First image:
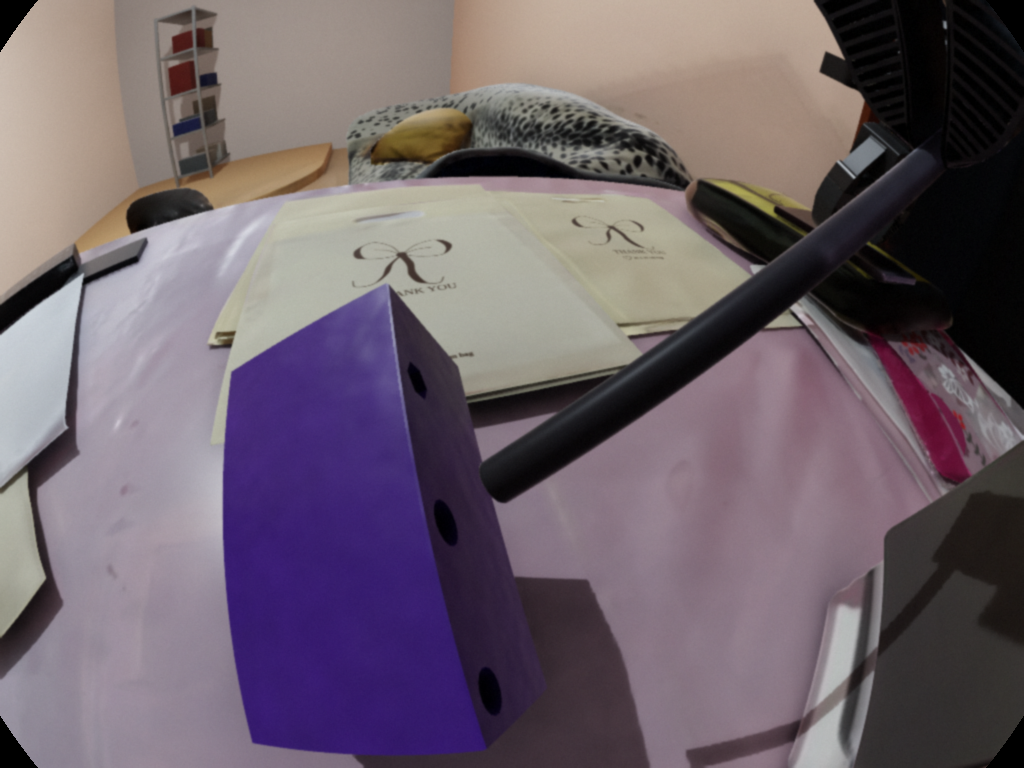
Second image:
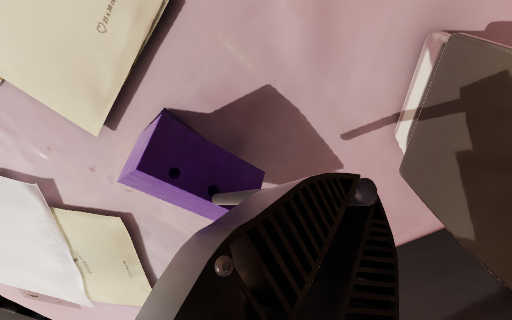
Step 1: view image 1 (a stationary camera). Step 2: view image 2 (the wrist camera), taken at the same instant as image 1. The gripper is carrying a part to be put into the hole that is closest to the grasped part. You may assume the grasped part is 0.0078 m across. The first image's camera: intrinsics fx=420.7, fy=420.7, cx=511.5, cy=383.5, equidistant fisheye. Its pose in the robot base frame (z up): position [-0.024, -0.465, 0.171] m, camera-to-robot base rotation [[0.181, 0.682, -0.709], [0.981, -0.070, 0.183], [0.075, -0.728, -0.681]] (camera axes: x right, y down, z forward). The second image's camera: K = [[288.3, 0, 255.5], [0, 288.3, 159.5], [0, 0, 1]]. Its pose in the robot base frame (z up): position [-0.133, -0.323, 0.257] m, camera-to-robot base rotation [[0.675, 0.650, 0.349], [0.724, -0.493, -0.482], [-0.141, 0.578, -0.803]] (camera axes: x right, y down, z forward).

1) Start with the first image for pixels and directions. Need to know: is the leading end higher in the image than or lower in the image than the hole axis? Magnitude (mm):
3.8 mm higher

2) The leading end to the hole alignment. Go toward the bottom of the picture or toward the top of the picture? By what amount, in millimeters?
3.8 mm down

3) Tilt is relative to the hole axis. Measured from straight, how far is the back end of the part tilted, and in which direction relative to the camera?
5°, toward the camera

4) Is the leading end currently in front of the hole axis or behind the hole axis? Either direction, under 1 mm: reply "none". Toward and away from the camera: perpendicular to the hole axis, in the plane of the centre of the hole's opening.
In front

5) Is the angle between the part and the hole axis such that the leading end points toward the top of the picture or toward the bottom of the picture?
Down

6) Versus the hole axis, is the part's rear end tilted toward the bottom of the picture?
No

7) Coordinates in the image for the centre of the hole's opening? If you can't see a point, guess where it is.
x=446, y=522

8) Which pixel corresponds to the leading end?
x=490, y=485

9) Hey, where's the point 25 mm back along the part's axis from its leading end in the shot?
x=619, y=401

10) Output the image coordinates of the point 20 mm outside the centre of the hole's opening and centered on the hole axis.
x=544, y=489

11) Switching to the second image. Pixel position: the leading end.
x=216, y=199

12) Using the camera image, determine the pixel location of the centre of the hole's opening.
x=213, y=191

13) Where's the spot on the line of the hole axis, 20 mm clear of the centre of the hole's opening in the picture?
x=227, y=187

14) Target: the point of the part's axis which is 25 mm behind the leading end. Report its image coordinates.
x=228, y=198

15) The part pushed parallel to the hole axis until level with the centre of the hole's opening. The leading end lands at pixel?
x=208, y=200

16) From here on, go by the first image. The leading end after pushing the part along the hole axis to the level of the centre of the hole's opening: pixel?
x=423, y=508

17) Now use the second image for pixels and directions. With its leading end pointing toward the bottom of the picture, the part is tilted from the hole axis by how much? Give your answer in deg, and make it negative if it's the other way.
-2

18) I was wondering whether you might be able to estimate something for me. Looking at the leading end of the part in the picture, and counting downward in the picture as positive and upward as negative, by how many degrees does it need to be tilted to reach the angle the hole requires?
+2°

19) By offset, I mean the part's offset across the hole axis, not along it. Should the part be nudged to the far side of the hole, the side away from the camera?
Yes

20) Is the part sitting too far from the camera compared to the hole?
No
